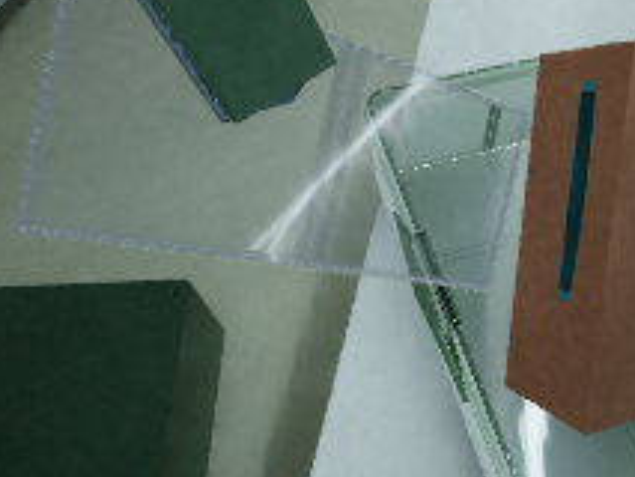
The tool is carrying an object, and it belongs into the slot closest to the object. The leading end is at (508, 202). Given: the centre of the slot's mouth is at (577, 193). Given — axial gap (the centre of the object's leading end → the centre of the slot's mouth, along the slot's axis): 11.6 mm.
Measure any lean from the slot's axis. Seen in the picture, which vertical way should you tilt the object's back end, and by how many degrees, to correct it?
Down, 10°

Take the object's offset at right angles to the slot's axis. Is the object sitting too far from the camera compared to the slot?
Yes

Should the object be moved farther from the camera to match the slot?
No

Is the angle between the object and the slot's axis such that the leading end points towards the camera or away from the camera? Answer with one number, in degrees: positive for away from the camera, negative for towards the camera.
1
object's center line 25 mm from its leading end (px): (437, 184)
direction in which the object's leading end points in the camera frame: [0.81, 0.17, 0.56]
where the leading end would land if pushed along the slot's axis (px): (537, 203)
